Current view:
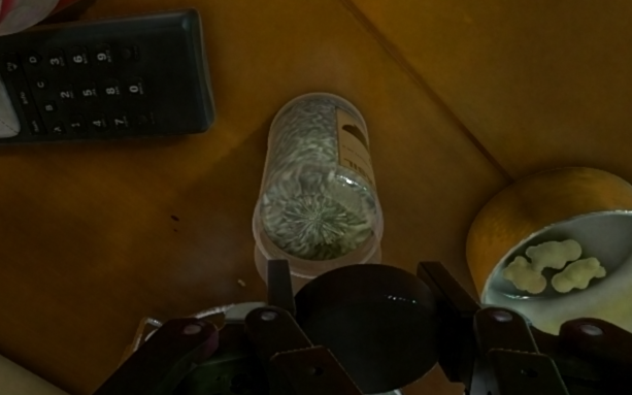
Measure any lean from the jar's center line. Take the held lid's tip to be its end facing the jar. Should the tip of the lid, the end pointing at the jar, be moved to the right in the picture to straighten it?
Yes

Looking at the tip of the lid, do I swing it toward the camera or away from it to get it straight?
Away

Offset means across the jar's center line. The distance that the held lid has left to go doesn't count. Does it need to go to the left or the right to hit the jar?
left

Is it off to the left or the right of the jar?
right

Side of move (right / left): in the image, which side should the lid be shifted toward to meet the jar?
Left

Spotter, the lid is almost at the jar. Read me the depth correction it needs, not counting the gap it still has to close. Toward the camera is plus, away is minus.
+13.1 mm

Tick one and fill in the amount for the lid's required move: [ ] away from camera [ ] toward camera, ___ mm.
Toward camera, 13.1 mm
